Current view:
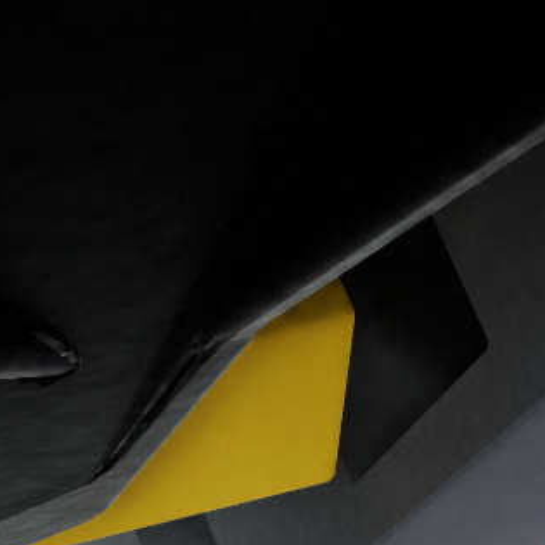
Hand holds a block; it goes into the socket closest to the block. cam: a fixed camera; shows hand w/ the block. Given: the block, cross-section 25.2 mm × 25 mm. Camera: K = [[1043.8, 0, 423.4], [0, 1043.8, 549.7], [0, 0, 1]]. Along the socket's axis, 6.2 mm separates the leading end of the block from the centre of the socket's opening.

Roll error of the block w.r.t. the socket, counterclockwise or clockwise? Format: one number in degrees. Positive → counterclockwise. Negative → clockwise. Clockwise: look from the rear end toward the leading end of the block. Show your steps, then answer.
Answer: Across its leading end, its midline runs from [265, 215] to [347, 407]
Matched to the socket, that would run from [266, 195] to [343, 422]
So it's rolled about 13° counterclockwise
=> 13
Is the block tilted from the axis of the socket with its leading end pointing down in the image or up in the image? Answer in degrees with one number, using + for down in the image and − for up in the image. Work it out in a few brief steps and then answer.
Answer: Leading end at [304, 306]
10 mm back along its center line: [202, 325]
If it were straight, that would be at [209, 316]
The difference has a component of 8.4 px down in the image
At about 11.13 px/mm, that's 8.4 / 11.13 = 0.8 mm
Its rear end leans asin(0.8 / 10) = 5° that way, so its leading end points up in the image
=> -5
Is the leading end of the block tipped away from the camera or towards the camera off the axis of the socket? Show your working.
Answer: If it were straight, the block would be seen about 60° from end-on
It's seen about 76° from end-on
Its rear end leans 76 - 60 = 16° away from the camera, so its leading end points towards the camera
=> towards
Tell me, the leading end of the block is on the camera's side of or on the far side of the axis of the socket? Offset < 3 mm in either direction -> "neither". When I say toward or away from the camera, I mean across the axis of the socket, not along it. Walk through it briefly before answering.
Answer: Leading end at [304, 306], socket at [358, 295]
Gap along the axis ≈ 6.2 mm
Pushed straight in, it lands at [357, 300]
Its miss has a component of 1.5 px away from the camera
Scale that way ≈ 5.4 px/mm
Offset = 1.5 / 5.4 = 0.3 mm
=> neither
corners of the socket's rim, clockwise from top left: [365, 67], [490, 346], [353, 485], [259, 256]
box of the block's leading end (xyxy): [263, 109, 360, 481]
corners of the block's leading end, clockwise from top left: [267, 109], [360, 312], [337, 481], [263, 301]
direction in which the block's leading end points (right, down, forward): [0.92, -0.25, 0.30]
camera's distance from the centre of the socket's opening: 10.7 cm
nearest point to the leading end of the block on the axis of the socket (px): [305, 301]
